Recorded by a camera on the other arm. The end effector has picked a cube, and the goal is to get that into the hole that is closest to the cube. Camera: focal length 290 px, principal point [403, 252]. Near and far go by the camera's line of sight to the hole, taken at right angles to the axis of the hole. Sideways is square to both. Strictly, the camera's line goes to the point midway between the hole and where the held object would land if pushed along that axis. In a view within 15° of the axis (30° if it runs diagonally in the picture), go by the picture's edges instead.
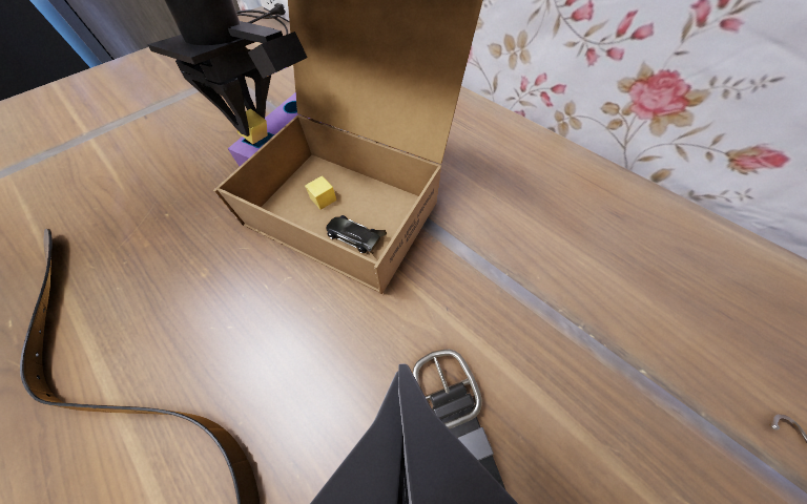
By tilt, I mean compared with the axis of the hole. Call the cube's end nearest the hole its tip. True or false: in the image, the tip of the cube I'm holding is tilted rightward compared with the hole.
False
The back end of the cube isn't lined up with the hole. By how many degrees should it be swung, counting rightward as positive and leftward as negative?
-16°
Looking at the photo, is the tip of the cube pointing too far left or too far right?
It's pointing too far left.
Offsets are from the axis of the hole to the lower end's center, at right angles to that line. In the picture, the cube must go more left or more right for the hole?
More right
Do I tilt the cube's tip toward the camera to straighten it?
Yes.
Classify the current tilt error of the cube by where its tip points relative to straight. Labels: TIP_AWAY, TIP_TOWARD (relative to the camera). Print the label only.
TIP_AWAY
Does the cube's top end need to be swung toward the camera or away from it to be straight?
The top end needs to be swung away from the camera.
